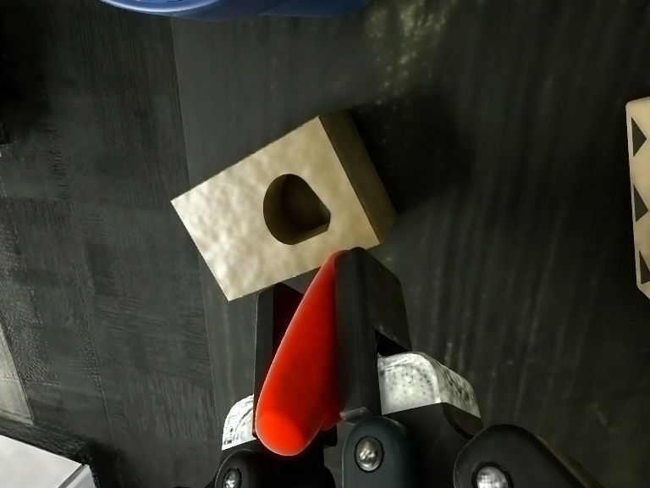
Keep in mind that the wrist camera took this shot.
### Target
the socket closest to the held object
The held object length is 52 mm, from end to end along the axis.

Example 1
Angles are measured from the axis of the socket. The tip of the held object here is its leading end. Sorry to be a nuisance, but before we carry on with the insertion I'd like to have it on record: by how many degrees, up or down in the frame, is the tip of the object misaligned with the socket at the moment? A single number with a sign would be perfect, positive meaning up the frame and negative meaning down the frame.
+9°
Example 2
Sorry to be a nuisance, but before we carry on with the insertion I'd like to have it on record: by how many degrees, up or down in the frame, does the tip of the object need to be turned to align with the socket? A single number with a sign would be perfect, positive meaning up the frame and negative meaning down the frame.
-9°
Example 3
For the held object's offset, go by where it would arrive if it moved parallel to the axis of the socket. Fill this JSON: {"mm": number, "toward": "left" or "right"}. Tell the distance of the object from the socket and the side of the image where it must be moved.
{"mm": 23.3, "toward": "left"}
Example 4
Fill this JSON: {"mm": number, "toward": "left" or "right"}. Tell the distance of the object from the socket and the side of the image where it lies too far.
{"mm": 23.3, "toward": "right"}
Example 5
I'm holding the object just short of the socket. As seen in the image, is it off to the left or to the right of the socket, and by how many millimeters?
To the right, 23.3 mm
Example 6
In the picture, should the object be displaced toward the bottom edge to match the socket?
No
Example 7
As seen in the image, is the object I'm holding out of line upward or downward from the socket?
downward
